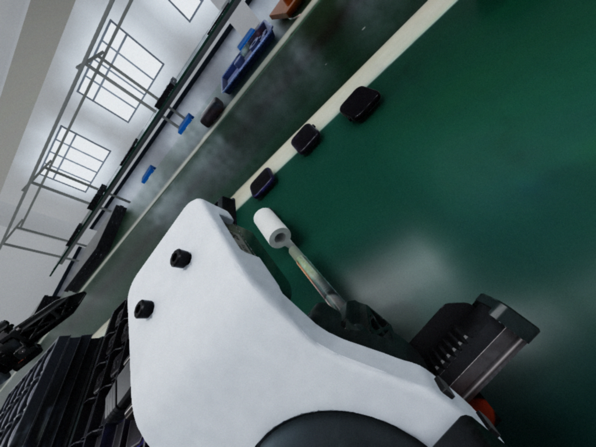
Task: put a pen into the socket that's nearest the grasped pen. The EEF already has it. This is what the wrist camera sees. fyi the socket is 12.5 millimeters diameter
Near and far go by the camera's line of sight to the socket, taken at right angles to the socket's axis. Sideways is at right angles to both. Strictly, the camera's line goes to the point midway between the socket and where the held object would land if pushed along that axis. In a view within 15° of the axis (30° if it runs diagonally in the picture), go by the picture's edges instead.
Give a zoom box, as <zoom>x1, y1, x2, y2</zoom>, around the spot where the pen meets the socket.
<zoom>240, 200, 340, 300</zoom>
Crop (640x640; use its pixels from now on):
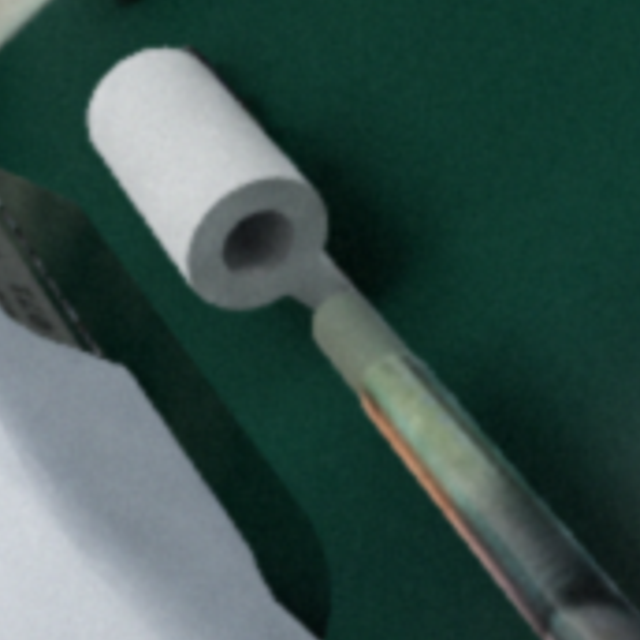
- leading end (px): (337, 316)
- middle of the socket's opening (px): (258, 244)
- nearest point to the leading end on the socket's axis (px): (312, 312)
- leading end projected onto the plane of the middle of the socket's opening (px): (283, 248)
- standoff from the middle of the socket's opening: 19.7 mm
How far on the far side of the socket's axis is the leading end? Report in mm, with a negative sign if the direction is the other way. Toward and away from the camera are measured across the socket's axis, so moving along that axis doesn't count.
4.0
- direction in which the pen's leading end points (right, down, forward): [-0.47, -0.47, 0.75]
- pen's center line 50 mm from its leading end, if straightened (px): (514, 536)
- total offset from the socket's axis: 4.8 mm
